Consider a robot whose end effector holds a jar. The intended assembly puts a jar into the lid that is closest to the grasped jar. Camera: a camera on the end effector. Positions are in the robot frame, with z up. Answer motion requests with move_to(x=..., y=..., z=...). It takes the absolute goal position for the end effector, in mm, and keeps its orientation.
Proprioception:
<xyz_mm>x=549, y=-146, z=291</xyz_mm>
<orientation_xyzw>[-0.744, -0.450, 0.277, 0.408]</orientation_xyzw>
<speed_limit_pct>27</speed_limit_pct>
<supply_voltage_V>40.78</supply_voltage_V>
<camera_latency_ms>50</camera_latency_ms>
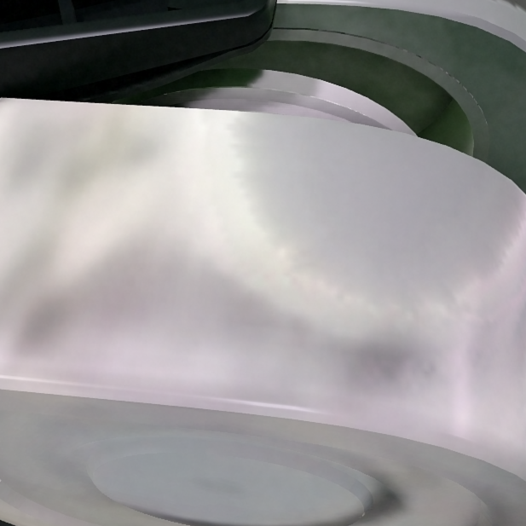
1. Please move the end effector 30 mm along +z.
move_to(x=549, y=-146, z=321)
